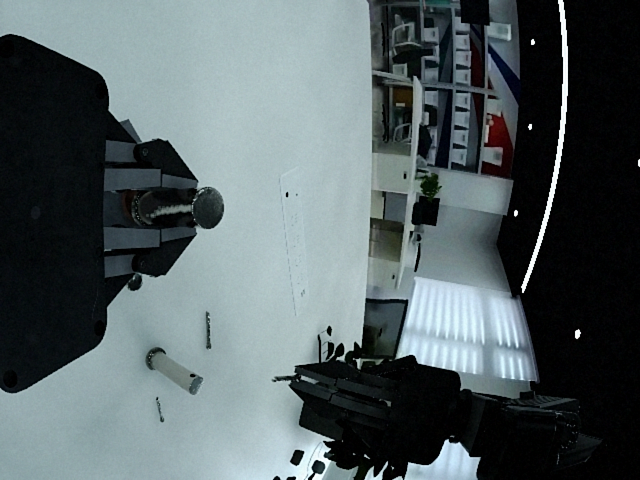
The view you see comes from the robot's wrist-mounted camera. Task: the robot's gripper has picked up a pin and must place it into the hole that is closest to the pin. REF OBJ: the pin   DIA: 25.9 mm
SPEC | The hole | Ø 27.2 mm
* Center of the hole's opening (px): (142, 199)
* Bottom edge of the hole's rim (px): (139, 219)

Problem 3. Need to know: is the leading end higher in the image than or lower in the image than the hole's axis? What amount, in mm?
4.8 mm lower

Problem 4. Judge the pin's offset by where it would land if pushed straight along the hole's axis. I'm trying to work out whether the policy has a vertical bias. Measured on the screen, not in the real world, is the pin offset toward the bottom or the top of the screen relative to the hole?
Bottom
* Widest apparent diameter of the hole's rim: 41 px
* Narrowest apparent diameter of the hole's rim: 32 px

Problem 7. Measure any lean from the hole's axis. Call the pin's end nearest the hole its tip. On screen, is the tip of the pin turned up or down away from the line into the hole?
down
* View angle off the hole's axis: 31 degrees
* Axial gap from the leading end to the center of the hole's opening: 13.1 mm
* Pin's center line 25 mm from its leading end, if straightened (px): (170, 211)
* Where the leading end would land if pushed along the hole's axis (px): (138, 205)
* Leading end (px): (148, 207)

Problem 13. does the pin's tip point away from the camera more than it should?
yes

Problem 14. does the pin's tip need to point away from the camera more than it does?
no

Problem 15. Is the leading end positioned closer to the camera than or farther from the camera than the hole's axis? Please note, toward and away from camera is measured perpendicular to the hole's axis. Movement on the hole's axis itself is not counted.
Closer

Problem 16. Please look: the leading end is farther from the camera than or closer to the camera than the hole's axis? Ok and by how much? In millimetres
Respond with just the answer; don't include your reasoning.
2.4 mm closer
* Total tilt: 8 degrees
